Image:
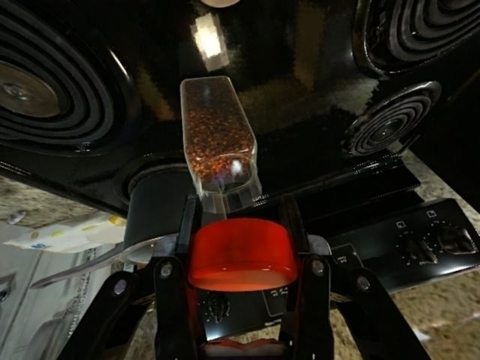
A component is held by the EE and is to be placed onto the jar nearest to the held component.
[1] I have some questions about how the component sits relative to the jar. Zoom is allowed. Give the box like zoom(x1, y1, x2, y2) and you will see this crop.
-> zoom(150, 130, 320, 300)
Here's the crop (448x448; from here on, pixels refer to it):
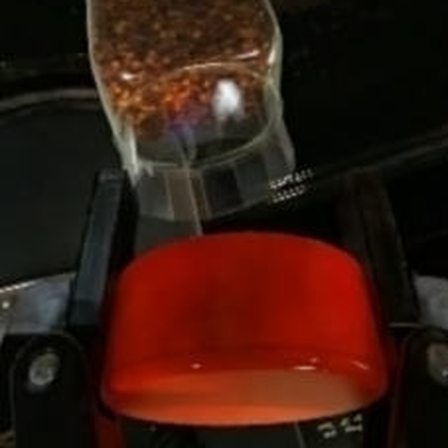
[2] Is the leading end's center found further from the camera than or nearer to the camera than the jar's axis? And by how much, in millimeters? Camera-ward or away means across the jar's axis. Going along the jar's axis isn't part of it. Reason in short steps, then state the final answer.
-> Leading end at [240, 291], jar at [214, 183]
Gap along the axis ≈ 33.1 mm
Pushed straight on, it lands at [212, 170]
Its miss has a component of 13.5 px nearer to the camera
Scale that way ≈ 1.63 px/mm
Offset = 13.5 / 1.63 = 8.3 mm
Answer: Nearer, 8.3 mm
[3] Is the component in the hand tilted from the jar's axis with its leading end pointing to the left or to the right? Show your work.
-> Leading end at [240, 291]
20 mm back along its center line: [243, 390]
If it were straight, that would be at [263, 389]
The difference has a component of 19.3 px to the left
At about 4.92 px/mm, that's 19.3 / 4.92 = 3.9 mm
Its tail end leans asin(3.9 / 20) = 11° that way, so its leading end points to the right
Answer: Right
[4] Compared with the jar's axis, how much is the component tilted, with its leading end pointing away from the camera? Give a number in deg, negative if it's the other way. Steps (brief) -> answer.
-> If it were straight, the component would be seen about 78° from end-on
It's seen about 68° from end-on
Its tail end leans 78 - 68 = 10° nearer to the camera, so its leading end points further from the camera
Answer: +10
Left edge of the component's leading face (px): [121, 299]
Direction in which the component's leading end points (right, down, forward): [-0.03, -0.74, 0.67]
